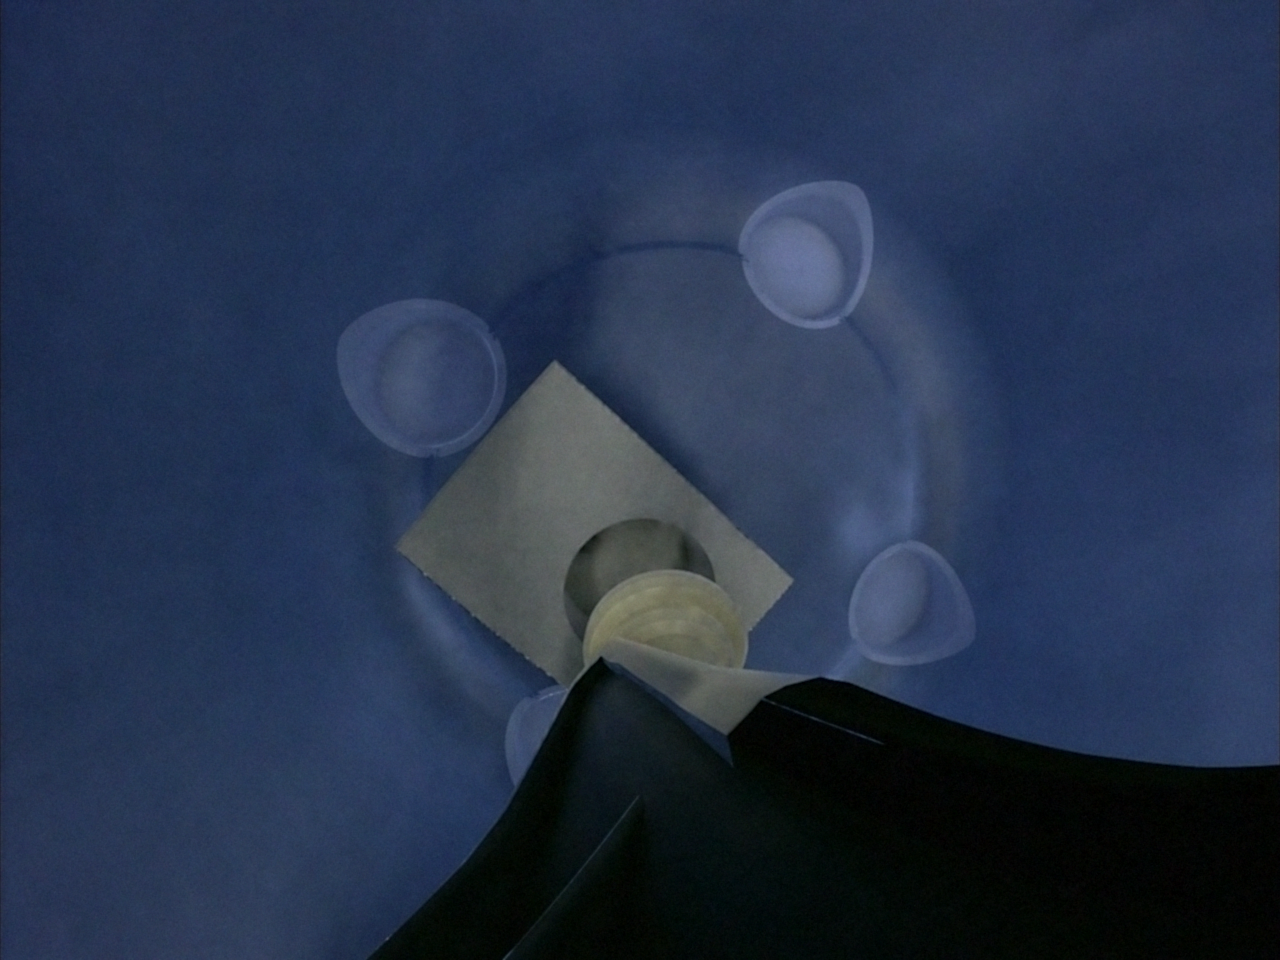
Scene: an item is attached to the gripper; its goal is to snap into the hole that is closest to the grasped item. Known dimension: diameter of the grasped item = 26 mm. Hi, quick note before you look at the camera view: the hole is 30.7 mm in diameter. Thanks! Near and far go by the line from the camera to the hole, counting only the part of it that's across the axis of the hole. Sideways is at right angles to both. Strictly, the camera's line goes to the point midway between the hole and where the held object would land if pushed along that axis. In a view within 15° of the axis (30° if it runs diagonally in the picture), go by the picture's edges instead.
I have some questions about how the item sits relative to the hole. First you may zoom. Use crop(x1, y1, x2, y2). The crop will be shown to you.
crop(490, 440, 800, 750)
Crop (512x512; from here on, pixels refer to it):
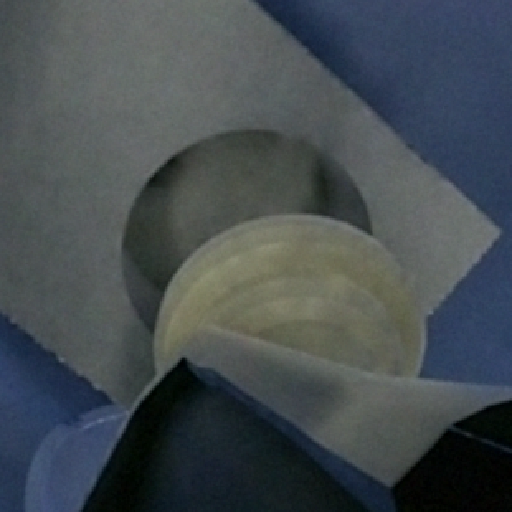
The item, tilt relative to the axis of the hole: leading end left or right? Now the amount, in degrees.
8.4° right
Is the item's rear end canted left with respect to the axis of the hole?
yes
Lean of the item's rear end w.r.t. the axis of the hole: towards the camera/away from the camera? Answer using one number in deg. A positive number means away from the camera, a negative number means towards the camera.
4.8
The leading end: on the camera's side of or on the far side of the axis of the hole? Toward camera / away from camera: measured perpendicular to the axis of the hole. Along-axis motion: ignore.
far side
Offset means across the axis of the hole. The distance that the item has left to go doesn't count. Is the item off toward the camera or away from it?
away
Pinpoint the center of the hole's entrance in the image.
(249, 255)
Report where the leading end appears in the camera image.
(288, 333)
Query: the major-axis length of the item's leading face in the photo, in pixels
262
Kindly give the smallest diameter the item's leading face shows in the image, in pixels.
223
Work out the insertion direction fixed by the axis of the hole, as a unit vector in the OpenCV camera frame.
[-0.15, -0.09, 0.99]
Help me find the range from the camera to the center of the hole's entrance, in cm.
11.0 cm
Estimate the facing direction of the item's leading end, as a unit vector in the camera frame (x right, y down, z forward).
[-0.05, -0.22, 0.97]
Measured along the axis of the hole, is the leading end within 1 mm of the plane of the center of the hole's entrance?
no
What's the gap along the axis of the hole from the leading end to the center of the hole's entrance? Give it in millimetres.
22 mm
